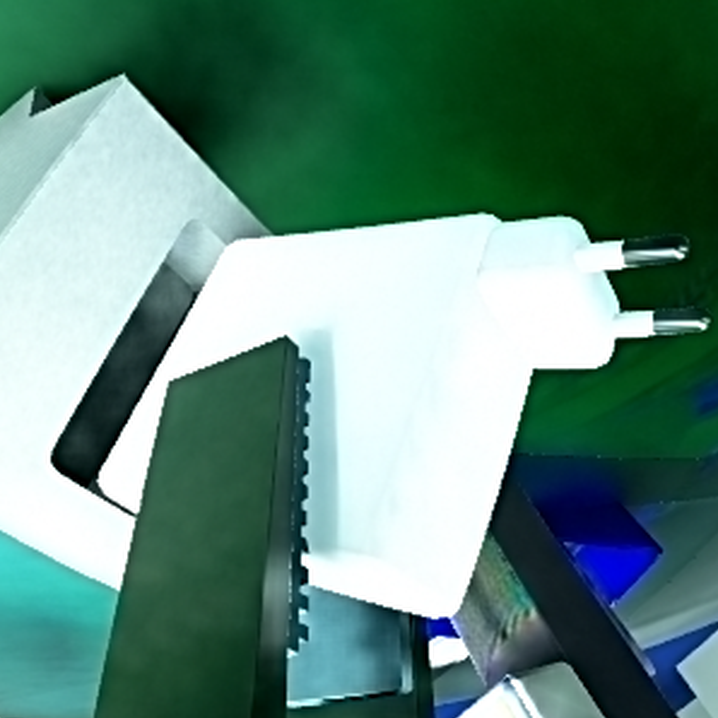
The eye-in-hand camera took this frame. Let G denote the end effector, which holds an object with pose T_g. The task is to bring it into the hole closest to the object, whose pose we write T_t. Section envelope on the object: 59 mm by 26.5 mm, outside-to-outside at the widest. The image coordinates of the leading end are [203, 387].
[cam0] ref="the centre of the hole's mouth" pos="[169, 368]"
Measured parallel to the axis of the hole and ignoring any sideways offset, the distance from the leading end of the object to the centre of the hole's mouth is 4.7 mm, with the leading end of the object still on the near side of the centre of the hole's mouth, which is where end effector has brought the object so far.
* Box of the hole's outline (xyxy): [43, 212, 271, 527]
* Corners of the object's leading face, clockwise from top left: [226, 240], [293, 309], [181, 536], [90, 481]
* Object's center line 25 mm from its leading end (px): [293, 398]
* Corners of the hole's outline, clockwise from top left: [192, 212], [271, 289], [150, 527], [43, 463]
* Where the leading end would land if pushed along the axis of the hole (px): [189, 385]
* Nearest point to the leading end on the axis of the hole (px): [183, 370]

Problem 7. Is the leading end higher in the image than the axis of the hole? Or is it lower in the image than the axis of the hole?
Lower

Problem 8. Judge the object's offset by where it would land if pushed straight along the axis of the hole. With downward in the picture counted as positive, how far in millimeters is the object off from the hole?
+2.9 mm

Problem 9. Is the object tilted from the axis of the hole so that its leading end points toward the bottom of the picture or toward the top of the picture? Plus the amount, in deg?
0°

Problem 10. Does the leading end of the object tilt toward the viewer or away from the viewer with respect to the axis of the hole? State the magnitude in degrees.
1° toward

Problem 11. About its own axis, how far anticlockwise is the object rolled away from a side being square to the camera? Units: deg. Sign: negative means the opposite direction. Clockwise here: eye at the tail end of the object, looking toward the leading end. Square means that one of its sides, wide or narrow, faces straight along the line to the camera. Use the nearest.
-25

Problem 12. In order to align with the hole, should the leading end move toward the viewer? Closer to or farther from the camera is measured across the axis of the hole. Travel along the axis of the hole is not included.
Yes

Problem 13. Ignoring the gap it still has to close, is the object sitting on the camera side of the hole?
No

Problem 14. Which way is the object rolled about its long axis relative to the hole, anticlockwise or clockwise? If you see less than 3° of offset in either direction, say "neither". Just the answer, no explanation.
neither
